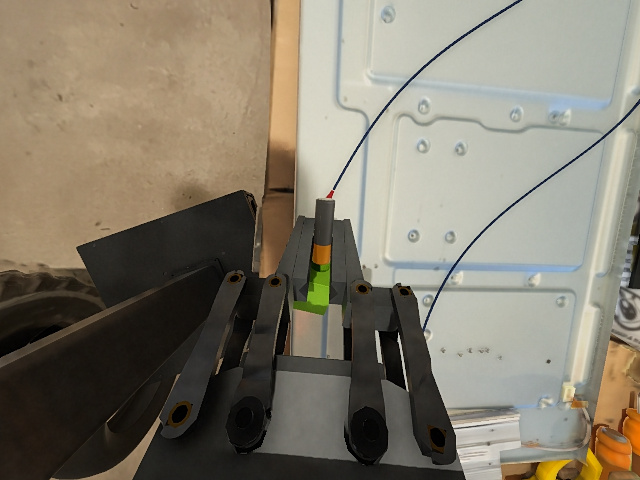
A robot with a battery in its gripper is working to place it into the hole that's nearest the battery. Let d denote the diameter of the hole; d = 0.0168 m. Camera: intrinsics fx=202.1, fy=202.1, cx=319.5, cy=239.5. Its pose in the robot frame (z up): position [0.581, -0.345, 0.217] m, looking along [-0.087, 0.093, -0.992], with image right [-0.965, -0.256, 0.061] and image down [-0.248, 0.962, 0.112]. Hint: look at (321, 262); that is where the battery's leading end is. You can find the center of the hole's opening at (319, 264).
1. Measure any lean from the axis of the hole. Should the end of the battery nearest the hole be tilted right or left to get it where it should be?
left
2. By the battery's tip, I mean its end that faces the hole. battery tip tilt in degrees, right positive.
14
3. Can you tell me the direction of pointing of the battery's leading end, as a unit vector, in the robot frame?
[-0.20, 0.95, -0.26]
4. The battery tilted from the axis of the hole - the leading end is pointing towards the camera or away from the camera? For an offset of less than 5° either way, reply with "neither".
towards
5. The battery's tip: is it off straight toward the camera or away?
Toward, by 13°.
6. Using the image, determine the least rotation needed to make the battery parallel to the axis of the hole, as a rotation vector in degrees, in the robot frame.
[-15, -6, -10]
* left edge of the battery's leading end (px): (313, 261)
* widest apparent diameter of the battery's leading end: 15 px
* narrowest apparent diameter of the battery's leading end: 7 px
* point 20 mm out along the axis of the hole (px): (326, 245)
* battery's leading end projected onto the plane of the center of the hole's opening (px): (320, 264)
